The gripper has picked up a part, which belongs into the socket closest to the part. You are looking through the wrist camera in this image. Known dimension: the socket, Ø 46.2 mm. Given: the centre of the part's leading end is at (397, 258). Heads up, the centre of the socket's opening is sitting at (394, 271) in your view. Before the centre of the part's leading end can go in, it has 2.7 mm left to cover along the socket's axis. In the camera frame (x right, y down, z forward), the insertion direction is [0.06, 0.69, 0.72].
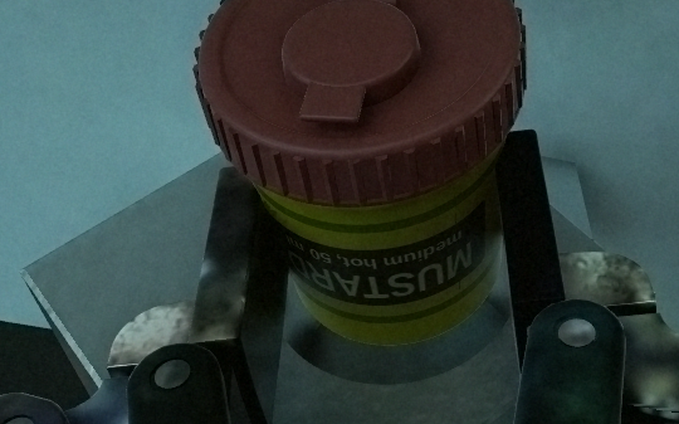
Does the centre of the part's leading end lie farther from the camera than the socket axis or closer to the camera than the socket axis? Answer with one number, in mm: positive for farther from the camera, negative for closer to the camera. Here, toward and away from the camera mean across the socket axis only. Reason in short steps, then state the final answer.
Leading end at (397, 258), socket at (394, 271)
Gap along the axis ≈ 2.7 mm
Pushed straight in, it lands at (399, 267)
Its miss has a component of 3.8 px farther from the camera
Scale that way ≈ 4.45 px/mm
Offset = 3.8 / 4.45 = 0.9 mm
Answer: 0.9
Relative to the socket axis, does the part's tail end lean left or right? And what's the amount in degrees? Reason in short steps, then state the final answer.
Leading end at (397, 258)
50 mm back along its center line: (362, 56)
If it were straight, that would be at (366, 56)
The difference has a component of 3.8 px left
At about 6.74 px/mm, that's 3.8 / 6.74 = 0.6 mm
Its tail end leans asin(0.6 / 50) = 1° that way, so its leading end points right
Answer: Left, 1°
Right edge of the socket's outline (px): (518, 250)
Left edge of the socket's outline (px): (267, 293)
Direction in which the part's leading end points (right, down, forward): [0.07, 0.69, 0.72]
